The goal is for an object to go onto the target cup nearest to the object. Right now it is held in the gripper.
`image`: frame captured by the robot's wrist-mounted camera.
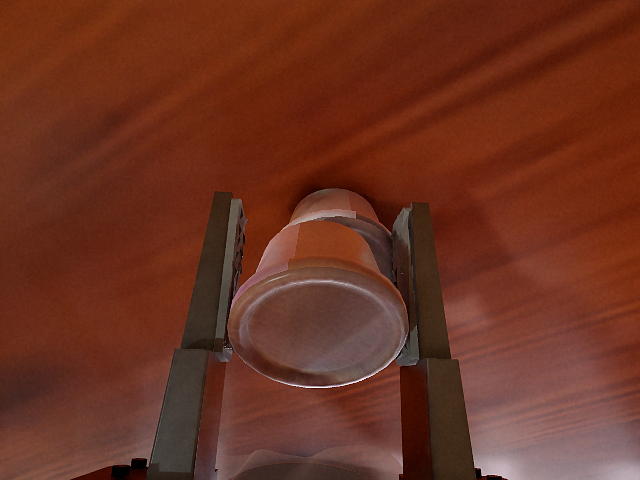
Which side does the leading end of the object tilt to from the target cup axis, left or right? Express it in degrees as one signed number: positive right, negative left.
-1.1

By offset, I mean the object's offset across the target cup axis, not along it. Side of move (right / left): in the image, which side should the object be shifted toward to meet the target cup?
Right

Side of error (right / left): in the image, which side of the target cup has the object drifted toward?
Left

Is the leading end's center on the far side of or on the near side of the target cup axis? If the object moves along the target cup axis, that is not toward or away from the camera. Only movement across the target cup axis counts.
Near side

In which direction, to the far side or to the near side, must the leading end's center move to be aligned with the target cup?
Far side

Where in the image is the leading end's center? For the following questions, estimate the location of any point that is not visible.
[318, 263]

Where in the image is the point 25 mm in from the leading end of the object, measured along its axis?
[318, 335]

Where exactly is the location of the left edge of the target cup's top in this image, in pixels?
[267, 273]

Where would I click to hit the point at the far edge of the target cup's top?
[333, 318]

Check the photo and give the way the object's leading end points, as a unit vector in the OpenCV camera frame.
[0.00, -0.61, 0.79]

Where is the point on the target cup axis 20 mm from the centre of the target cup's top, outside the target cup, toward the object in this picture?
[335, 324]

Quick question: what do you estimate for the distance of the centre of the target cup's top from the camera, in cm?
13.1 cm

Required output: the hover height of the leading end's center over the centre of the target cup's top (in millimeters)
8.1 mm

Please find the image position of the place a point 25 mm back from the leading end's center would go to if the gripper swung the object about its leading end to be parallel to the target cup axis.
[316, 336]

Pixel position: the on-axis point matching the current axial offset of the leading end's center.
[335, 292]

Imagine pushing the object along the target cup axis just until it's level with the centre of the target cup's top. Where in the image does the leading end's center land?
[318, 244]

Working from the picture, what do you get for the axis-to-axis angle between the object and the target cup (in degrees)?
1.3°
